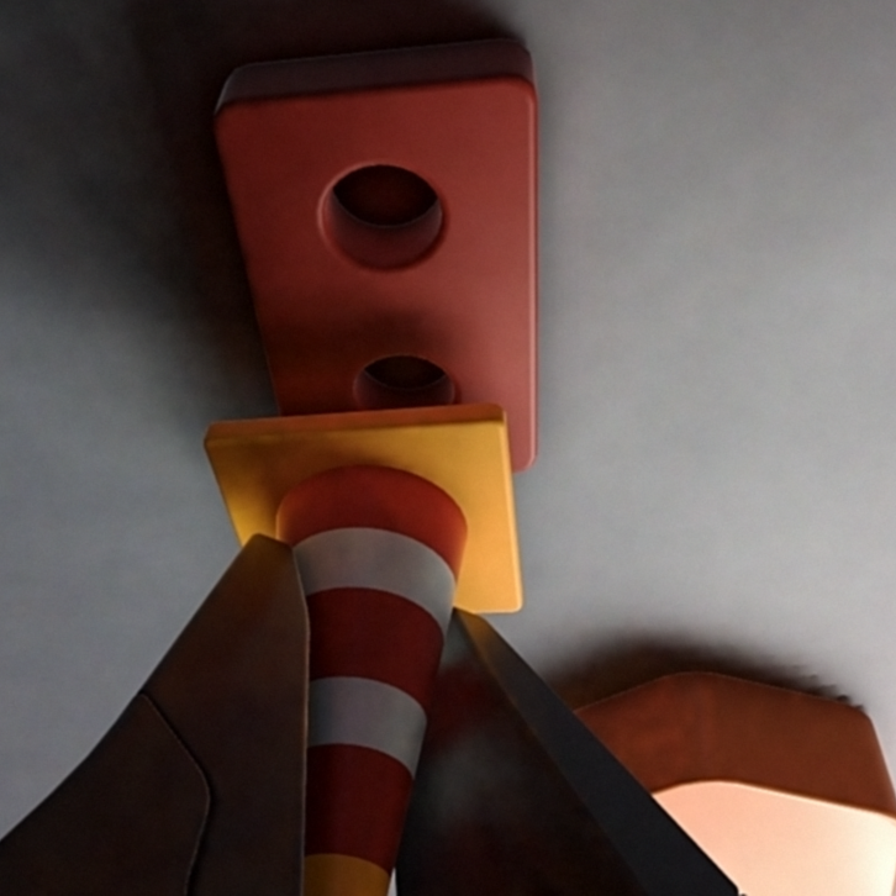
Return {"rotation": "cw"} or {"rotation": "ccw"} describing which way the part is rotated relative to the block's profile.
{"rotation": "ccw"}
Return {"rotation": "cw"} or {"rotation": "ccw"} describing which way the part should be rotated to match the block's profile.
{"rotation": "cw"}
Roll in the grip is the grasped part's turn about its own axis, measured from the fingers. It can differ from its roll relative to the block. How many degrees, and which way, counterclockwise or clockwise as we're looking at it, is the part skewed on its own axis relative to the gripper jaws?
35 degrees counterclockwise
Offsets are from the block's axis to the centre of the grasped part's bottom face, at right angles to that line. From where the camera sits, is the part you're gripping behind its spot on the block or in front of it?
Behind
